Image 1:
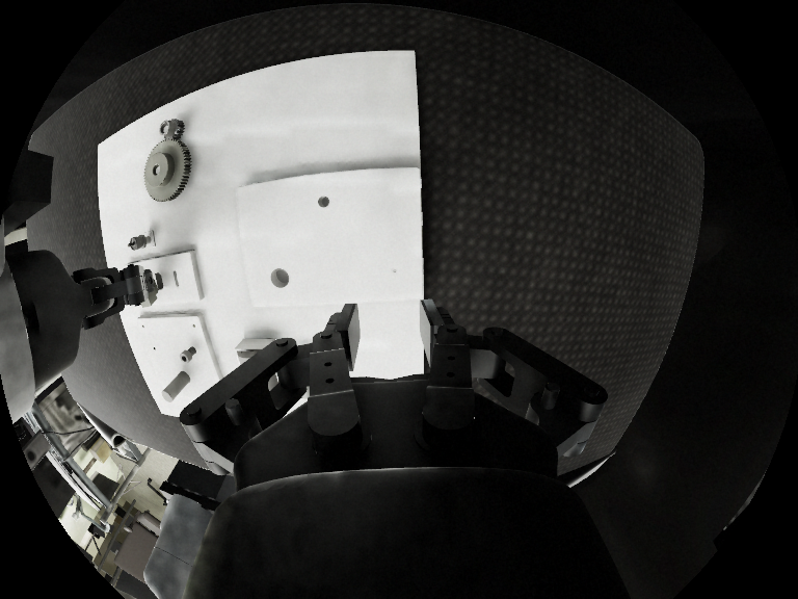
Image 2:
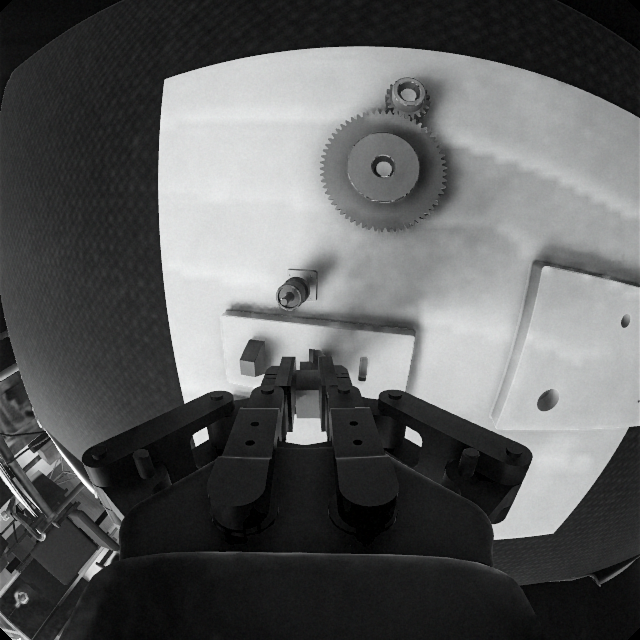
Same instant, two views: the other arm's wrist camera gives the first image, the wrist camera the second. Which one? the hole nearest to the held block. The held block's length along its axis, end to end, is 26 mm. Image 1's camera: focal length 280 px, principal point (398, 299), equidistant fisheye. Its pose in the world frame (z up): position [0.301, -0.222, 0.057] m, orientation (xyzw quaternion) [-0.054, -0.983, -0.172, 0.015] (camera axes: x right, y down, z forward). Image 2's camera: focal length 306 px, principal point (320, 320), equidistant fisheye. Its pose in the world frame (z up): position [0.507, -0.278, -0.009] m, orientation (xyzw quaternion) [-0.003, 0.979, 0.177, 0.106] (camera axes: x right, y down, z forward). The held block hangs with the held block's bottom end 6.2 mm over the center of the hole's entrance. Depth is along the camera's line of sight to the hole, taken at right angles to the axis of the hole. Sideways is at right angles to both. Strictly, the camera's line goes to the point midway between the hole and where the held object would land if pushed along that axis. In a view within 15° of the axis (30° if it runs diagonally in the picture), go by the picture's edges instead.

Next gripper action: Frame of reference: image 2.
Swing the held block's rear end 16.3 degrees left and 3.9 degrees toward the camera, pivoting on its leading end. Move the held block 2.9 mm right and 4.3 mm toward the camera. Then guide it straight in.
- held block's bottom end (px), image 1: (153, 286)
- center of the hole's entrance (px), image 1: (159, 281)
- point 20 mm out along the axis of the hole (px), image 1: (147, 287)
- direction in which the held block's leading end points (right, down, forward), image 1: [-0.29, -0.46, 0.84]
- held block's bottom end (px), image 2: (307, 372)
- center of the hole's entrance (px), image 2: (317, 364)
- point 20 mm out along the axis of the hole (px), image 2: (309, 381)
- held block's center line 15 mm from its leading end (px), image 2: (307, 390)
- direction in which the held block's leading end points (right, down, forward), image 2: [-0.03, -0.50, 0.86]
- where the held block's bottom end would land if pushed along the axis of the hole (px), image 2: (310, 367)
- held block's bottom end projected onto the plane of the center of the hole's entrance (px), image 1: (157, 284)
